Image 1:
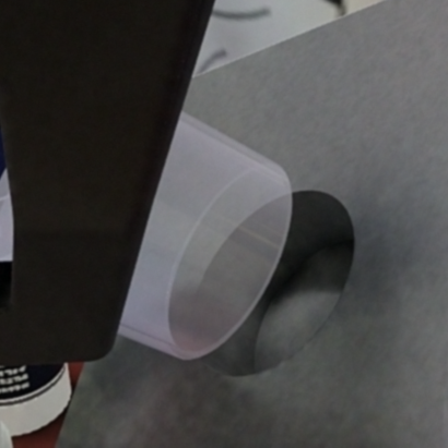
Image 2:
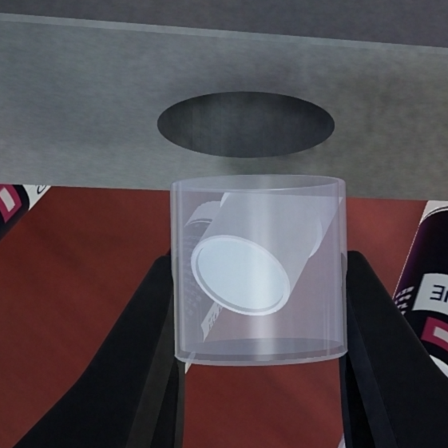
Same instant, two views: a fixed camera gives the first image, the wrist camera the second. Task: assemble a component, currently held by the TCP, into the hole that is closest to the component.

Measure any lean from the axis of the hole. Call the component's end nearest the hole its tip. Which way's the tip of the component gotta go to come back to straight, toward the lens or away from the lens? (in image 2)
Away
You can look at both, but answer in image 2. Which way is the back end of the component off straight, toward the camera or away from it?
Away from the camera, by 13.2°.
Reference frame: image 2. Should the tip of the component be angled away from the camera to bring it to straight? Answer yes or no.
yes
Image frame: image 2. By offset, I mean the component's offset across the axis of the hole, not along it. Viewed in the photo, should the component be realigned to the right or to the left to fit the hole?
Left
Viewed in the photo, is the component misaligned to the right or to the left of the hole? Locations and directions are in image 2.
Right
